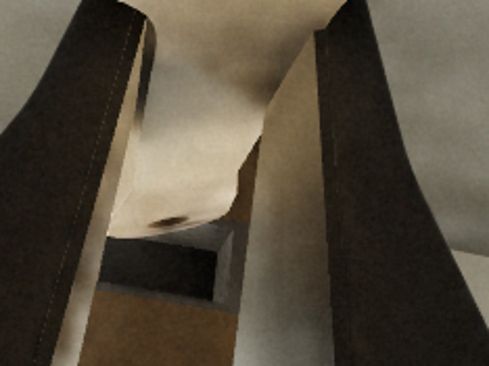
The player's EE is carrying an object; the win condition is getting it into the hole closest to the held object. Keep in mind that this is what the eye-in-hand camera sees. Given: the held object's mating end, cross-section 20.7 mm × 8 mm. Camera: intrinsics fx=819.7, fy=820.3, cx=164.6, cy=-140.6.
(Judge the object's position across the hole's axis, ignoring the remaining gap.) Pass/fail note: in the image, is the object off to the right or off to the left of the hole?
Off to the left
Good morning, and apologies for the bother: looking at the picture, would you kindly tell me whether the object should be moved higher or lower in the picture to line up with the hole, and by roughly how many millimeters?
Lower, by 4.0 mm
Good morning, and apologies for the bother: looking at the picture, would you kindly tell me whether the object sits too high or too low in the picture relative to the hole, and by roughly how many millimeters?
Too high, by 4.0 mm
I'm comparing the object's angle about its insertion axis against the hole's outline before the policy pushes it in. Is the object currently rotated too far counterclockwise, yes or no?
Yes.
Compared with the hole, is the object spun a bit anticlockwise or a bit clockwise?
anticlockwise
